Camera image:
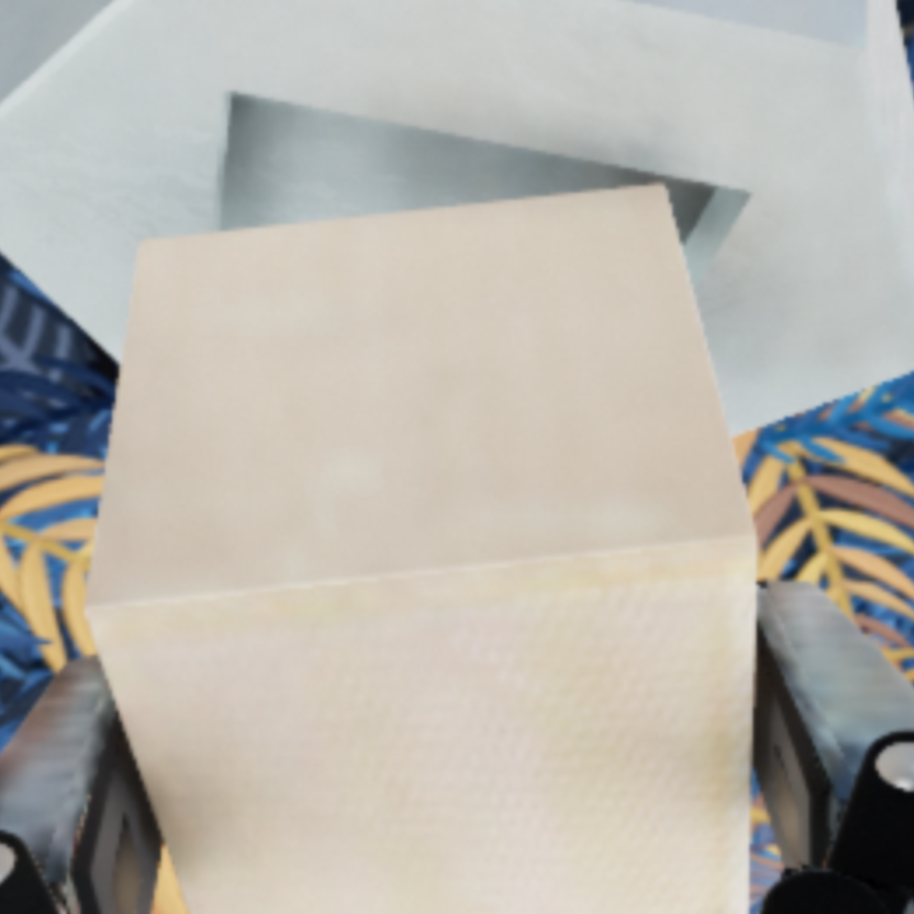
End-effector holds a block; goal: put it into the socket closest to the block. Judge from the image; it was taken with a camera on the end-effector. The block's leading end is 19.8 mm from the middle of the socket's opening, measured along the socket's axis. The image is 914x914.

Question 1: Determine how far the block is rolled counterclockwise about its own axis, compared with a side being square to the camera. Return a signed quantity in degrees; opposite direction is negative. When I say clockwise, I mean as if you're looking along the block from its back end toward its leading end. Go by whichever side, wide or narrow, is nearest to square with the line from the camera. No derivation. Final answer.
3

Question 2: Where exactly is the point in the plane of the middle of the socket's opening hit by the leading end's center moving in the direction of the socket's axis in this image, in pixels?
(446, 276)

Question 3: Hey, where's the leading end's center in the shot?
(430, 414)

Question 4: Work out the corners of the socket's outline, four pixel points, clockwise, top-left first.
(223, 89), (753, 192), (616, 418), (202, 346)

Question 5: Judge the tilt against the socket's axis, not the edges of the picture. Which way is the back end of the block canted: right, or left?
It's canted right.

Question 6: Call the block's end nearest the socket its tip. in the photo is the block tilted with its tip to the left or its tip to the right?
left

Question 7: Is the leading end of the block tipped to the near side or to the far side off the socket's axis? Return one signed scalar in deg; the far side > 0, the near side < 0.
25

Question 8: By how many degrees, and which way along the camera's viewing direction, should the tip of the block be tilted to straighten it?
25° toward the camera

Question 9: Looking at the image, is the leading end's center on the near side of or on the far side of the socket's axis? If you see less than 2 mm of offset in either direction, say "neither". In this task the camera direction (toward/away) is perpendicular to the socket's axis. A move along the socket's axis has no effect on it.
neither

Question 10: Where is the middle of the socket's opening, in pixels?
(448, 277)

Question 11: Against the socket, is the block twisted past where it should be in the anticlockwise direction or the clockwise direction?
anticlockwise
